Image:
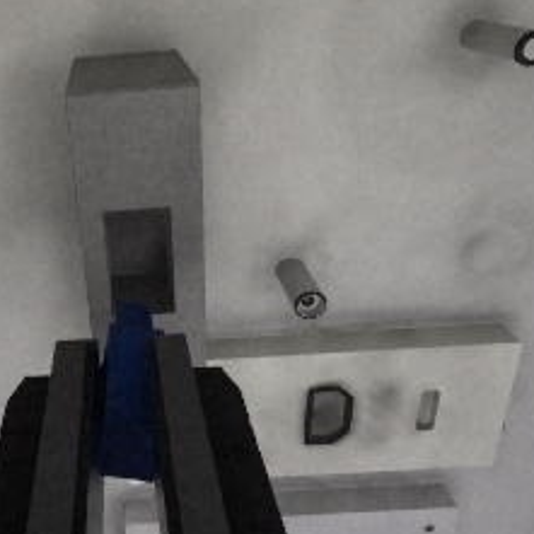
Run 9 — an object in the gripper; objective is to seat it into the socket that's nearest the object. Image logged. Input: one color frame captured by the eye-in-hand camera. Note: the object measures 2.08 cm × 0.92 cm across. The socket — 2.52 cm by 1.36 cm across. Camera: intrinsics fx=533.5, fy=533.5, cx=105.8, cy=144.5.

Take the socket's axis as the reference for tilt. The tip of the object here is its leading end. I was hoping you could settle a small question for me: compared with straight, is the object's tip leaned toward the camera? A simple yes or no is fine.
No
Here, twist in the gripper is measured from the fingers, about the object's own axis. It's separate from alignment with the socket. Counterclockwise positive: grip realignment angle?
+12°
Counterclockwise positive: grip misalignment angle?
-12°
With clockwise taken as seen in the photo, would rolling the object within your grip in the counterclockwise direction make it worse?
No
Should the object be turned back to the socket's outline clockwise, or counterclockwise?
counterclockwise
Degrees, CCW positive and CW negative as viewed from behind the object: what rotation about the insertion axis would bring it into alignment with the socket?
13°
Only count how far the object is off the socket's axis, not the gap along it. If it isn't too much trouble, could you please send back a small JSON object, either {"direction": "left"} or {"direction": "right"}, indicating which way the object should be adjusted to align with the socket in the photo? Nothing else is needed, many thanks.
{"direction": "right"}
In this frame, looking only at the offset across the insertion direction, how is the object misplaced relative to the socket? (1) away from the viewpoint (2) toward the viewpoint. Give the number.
1
